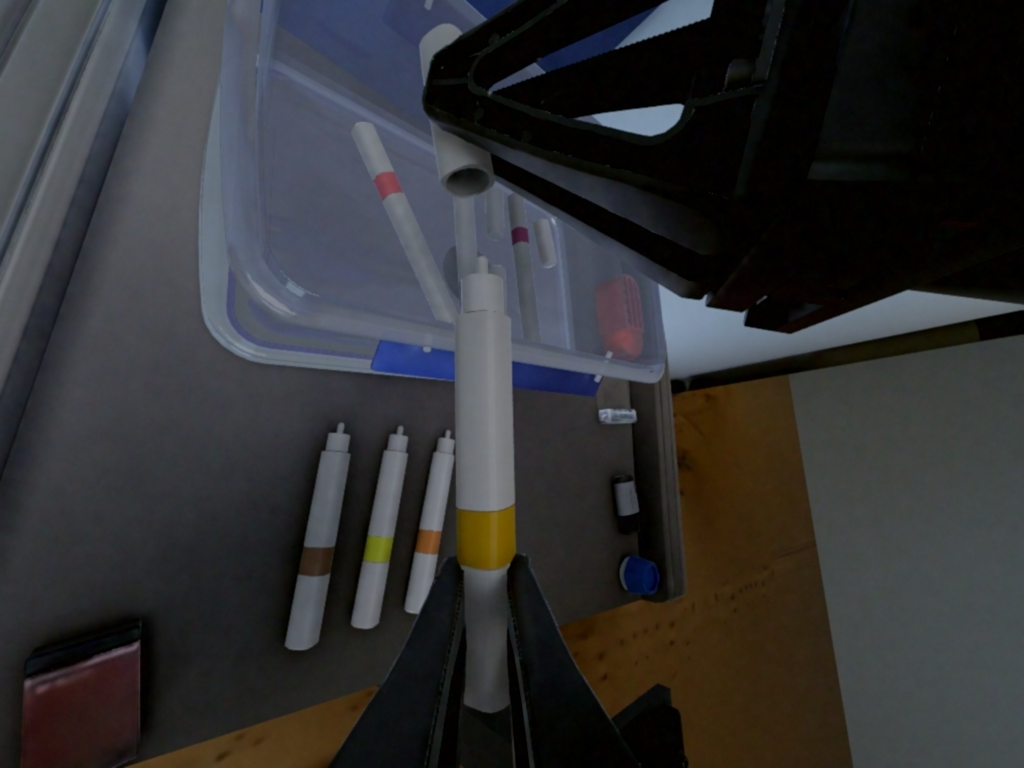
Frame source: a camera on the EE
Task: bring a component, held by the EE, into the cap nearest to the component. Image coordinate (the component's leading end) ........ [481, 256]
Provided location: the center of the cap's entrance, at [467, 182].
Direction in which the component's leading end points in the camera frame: [-0.02, -1.00, 0.08]
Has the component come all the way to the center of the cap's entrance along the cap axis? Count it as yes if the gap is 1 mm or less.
No
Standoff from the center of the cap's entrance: 19 mm
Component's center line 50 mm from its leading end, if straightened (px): [516, 457]
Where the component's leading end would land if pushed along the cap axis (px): [469, 183]
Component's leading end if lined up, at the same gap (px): [480, 255]
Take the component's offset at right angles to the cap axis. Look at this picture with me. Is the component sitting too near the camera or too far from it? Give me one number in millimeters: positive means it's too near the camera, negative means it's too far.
-1 mm
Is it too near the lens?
No
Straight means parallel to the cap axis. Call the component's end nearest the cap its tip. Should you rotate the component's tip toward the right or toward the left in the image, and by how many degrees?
Toward the left, 8°
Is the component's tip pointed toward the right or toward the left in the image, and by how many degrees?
Toward the right, 8°
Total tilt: 8 degrees
